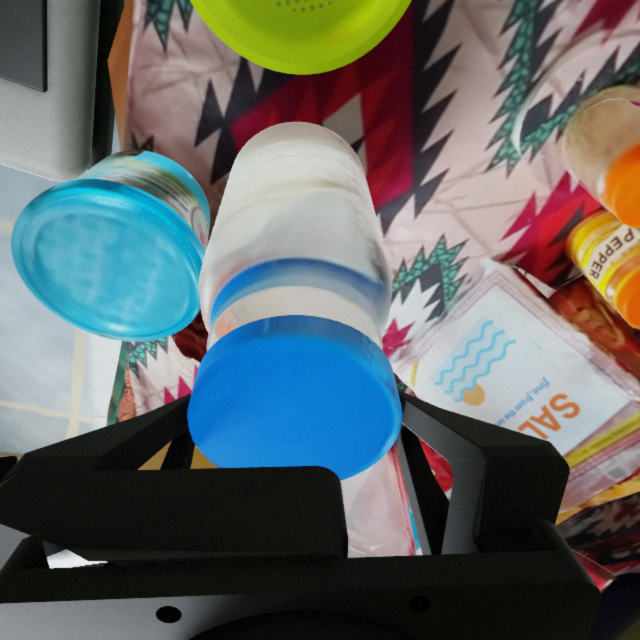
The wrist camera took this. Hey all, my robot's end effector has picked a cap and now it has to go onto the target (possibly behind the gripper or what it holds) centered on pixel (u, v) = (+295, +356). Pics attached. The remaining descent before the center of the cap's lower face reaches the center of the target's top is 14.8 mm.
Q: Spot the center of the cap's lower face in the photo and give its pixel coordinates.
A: (296, 393)
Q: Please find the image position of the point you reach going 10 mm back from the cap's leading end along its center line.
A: (296, 412)
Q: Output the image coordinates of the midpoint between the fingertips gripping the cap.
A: (296, 406)
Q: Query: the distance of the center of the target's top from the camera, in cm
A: 18.5 cm
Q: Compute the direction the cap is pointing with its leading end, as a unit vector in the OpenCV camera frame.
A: [-0.03, -0.62, 0.79]
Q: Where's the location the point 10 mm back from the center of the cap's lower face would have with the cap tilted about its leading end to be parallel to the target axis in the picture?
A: (295, 413)
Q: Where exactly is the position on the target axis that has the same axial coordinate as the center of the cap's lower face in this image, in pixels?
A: (294, 383)
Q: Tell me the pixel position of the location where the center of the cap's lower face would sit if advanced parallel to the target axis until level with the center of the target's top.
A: (296, 365)
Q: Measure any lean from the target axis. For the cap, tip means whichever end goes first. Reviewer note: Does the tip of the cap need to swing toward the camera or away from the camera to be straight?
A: The tip needs to swing 2.5° toward the camera.
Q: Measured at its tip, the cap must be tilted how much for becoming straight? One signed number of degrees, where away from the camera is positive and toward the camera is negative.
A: -2.5°
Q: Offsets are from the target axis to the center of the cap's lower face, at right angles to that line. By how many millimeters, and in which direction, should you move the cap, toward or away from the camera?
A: 5.6 mm toward the camera
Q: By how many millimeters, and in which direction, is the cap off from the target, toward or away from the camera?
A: 5.6 mm away from the camera
